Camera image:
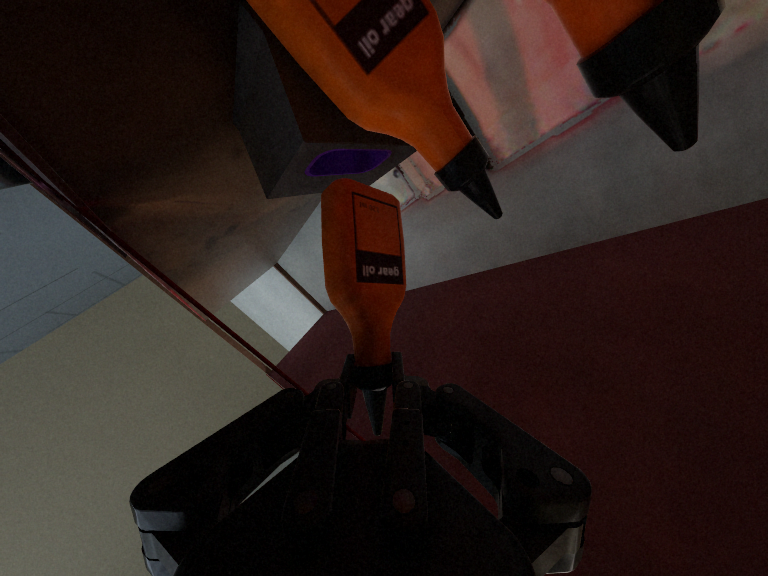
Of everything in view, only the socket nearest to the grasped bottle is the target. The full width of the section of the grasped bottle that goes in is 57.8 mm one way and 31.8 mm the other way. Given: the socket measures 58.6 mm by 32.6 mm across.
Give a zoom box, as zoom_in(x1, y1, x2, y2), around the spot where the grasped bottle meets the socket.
zoom_in(170, 40, 580, 450)
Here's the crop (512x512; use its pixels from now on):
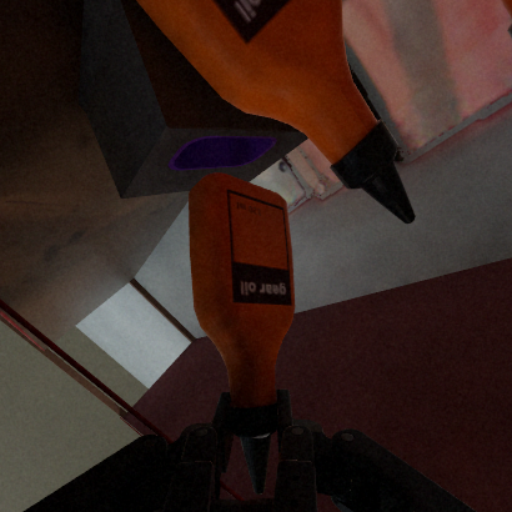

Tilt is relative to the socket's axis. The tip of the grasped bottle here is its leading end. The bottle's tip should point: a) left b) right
a

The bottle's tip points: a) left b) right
b

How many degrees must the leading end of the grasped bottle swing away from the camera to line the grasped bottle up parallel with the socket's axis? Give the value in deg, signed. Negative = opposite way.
-17

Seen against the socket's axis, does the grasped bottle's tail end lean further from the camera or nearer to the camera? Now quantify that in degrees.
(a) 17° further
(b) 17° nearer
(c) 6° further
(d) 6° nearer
b
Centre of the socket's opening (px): (225, 153)
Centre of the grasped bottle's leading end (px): (239, 194)
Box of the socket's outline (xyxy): [173, 137, 272, 168]
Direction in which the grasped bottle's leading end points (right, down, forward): [-0.07, -0.99, 0.13]
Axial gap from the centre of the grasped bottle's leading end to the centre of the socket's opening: 23.2 mm
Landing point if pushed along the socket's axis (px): (225, 153)
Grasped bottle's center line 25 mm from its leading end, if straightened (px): (254, 236)
